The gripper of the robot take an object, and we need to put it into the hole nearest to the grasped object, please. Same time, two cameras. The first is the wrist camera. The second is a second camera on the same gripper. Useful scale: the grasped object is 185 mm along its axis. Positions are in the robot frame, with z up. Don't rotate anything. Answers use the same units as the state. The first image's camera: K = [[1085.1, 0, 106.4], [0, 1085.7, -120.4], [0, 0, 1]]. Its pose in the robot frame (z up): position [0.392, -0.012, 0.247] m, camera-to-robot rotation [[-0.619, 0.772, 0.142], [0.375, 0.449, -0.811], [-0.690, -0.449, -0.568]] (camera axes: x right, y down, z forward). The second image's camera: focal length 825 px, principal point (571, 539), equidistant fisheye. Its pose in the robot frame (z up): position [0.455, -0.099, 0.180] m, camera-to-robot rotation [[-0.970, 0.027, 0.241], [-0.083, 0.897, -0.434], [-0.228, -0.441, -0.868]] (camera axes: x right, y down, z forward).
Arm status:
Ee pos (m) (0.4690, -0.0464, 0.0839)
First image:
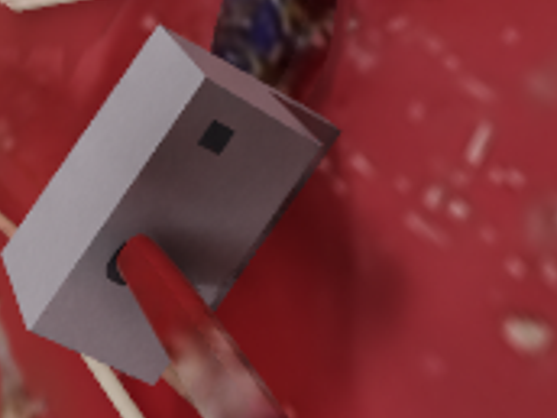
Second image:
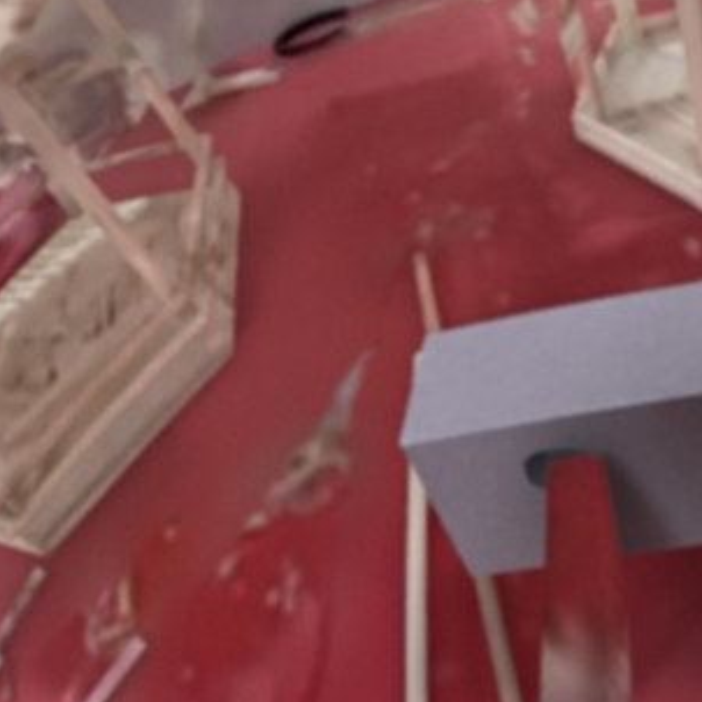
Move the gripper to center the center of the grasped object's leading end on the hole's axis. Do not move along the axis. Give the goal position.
(0.4728, -0.0453, 0.0812)
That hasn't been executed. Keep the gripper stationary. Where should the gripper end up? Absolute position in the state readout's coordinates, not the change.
(0.4690, -0.0464, 0.0839)
